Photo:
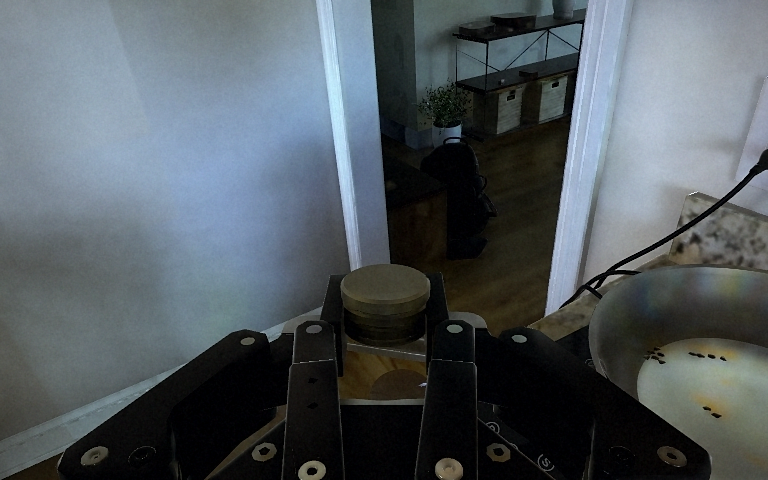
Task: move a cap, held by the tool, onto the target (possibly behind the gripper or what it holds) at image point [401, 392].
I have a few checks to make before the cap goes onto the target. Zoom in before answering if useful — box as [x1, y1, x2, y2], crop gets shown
[320, 250, 550, 480]
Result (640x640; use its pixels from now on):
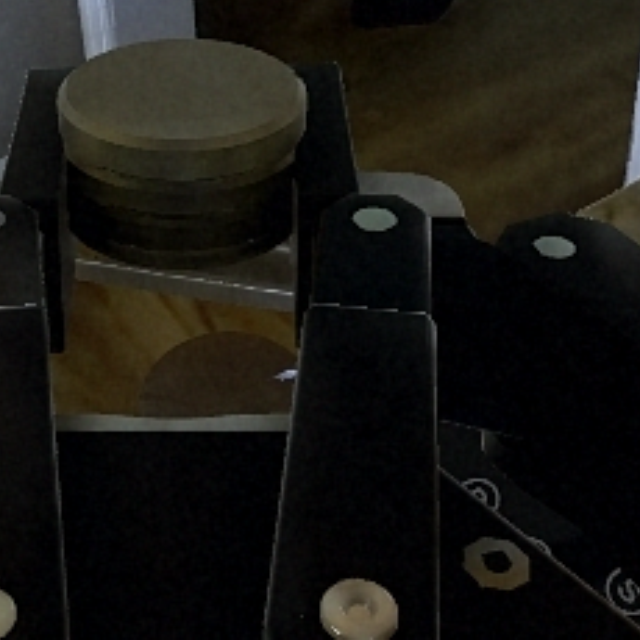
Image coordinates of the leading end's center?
(183, 204)
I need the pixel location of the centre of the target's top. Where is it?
(226, 397)
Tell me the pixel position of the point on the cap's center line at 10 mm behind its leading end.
(182, 134)
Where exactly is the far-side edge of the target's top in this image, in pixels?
(220, 330)
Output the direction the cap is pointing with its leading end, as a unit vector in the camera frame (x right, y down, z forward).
[0.01, 0.94, 0.35]
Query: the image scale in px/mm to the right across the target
7.0
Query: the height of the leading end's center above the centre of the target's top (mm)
36 mm
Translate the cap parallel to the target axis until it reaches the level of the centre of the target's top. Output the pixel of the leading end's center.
(200, 396)
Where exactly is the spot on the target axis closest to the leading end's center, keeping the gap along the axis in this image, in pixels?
(212, 204)
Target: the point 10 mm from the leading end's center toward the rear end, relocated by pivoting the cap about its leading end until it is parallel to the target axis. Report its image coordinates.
(178, 143)
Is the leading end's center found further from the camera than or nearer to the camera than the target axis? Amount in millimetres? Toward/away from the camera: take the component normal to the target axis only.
further, 1 mm
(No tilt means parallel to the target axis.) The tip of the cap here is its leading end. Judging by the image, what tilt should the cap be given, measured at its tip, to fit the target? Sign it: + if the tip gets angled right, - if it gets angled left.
4°
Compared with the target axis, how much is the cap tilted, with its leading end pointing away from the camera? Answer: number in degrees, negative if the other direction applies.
-11
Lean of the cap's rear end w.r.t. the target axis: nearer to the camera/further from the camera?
further
